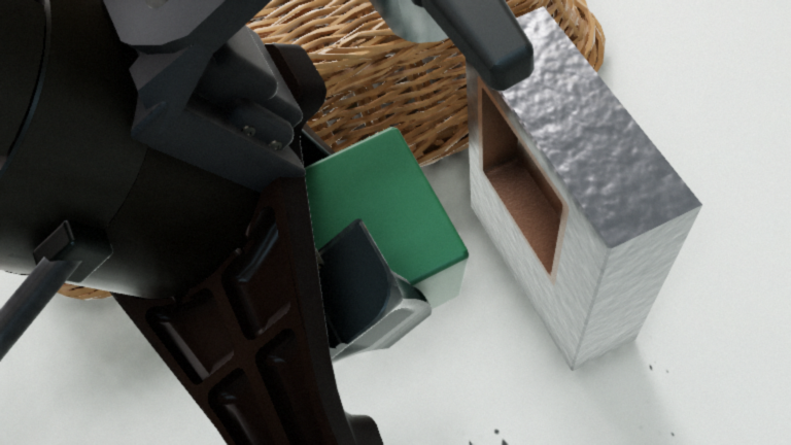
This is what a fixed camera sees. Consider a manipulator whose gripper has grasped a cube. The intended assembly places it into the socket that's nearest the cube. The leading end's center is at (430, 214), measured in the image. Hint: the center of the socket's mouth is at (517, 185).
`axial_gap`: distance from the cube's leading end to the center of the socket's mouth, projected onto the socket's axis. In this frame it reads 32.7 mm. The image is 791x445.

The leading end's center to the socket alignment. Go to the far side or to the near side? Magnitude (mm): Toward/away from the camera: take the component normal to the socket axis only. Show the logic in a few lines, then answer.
Leading end at (430, 214), socket at (517, 185)
Gap along the axis ≈ 32.7 mm
Pushed straight in, it lands at (516, 174)
Its miss has a component of 3.2 px to the near side
Scale that way ≈ 0.83 px/mm
Offset = 3.2 / 0.83 = 3.9 mm
Answer: Far side, 3.9 mm

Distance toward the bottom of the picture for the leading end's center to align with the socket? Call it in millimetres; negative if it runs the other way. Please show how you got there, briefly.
Leading end at (430, 214), socket at (517, 185)
Gap along the axis ≈ 32.7 mm
Pushed straight in, it lands at (516, 174)
Its miss has a component of 10.0 px toward the top of the picture
Scale that way ≈ 2.89 px/mm
Offset = 10.0 / 2.89 = 3.5 mm
Answer: 3.5

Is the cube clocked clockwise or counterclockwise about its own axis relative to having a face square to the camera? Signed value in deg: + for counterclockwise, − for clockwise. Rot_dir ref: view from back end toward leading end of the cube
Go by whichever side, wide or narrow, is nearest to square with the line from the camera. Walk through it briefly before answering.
Across its leading end, its midline runs from (397, 155) to (466, 276)
Square to the camera, that would run from (398, 148) to (463, 279)
So it's rolled about 17° counterclockwise
Answer: 17

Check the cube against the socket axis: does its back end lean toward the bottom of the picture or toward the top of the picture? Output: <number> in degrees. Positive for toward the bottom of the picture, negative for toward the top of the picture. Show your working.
Leading end at (430, 214)
20 mm back along its center line: (378, 240)
If it were straight, that would be at (377, 238)
The difference has a component of 1.5 px toward the bottom of the picture
At about 2.98 px/mm, that's 1.5 / 2.98 = 0.5 mm
Its back end leans asin(0.5 / 20) = 1° that way, so its leading end points toward the top of the picture
Answer: 1

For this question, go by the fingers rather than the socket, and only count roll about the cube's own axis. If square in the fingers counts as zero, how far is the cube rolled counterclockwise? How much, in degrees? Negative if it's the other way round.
-9

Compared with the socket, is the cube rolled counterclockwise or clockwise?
Clockwise

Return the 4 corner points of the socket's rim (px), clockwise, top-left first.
(481, 86), (563, 204), (550, 277), (482, 170)

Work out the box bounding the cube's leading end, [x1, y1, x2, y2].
[395, 122, 471, 295]

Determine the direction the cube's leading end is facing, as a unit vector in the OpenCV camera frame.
[0.89, -0.44, 0.13]
